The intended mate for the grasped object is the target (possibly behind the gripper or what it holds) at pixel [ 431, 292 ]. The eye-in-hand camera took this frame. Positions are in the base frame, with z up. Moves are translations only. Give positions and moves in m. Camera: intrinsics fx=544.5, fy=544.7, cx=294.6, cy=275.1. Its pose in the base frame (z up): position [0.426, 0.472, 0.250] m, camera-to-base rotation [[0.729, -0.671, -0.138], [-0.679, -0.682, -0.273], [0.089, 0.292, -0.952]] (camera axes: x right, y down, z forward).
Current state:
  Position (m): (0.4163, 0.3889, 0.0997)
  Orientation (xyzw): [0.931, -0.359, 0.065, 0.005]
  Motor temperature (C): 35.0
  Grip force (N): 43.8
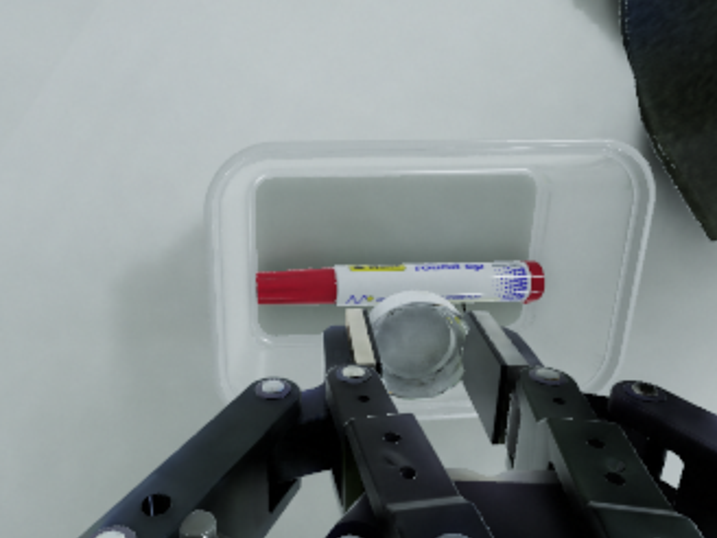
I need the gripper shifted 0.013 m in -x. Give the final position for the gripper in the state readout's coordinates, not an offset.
(0.4033, 0.3889, 0.0997)

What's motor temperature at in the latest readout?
35.0 C

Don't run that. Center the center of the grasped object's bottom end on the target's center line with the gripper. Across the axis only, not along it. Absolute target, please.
(0.4312, 0.3732, 0.0997)
